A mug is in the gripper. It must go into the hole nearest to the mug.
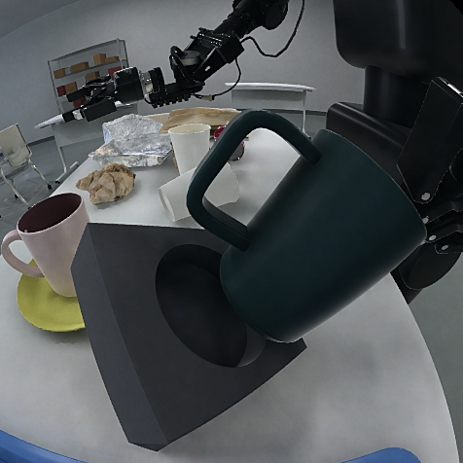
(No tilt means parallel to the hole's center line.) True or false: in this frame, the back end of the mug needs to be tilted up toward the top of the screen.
False
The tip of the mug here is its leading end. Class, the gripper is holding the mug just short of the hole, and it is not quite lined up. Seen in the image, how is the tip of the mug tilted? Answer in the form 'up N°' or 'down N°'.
down 4°
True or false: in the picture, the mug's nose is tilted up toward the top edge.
False
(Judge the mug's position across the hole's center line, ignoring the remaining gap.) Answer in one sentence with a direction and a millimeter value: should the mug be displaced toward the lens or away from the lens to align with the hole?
It should be displaced 32.1 mm toward the lens.
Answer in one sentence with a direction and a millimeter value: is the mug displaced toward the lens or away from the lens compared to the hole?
It is displaced 32.1 mm away from the lens.
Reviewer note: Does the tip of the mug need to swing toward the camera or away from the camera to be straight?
The tip needs to swing 4° away from the camera.
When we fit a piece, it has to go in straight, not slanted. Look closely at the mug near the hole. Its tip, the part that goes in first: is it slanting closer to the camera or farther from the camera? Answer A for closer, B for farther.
A
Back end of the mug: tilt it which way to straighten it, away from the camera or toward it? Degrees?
Toward the camera, 4°
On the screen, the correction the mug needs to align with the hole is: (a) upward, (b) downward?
(a) upward
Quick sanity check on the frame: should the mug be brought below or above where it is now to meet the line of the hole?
Above
